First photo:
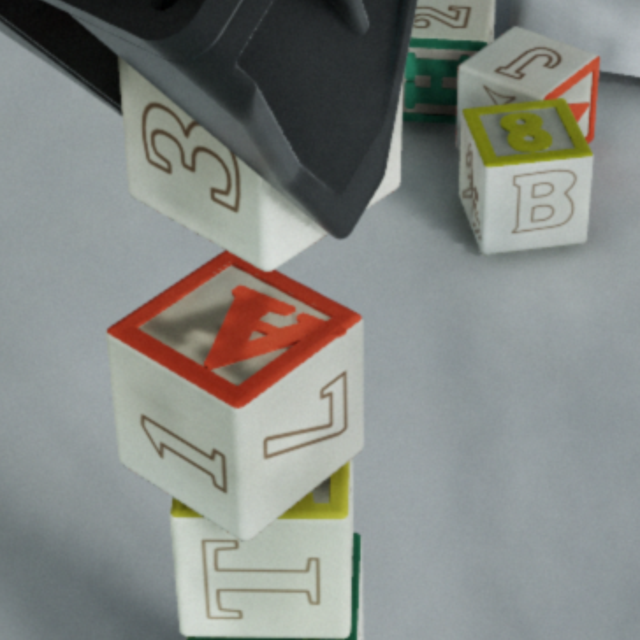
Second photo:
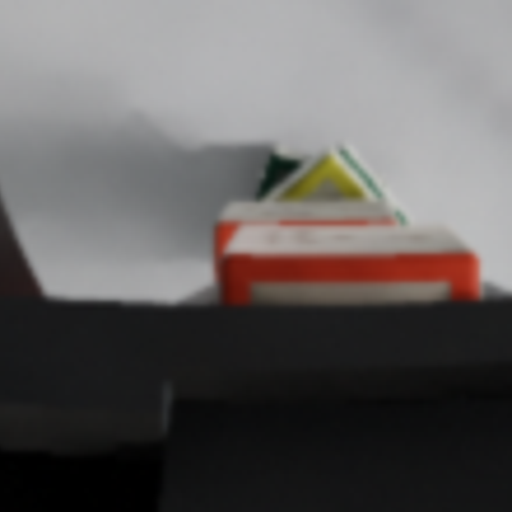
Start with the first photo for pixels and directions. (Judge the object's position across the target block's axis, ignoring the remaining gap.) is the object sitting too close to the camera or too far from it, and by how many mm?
too close to the camera, 1.8 mm
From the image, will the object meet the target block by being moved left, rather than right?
Yes
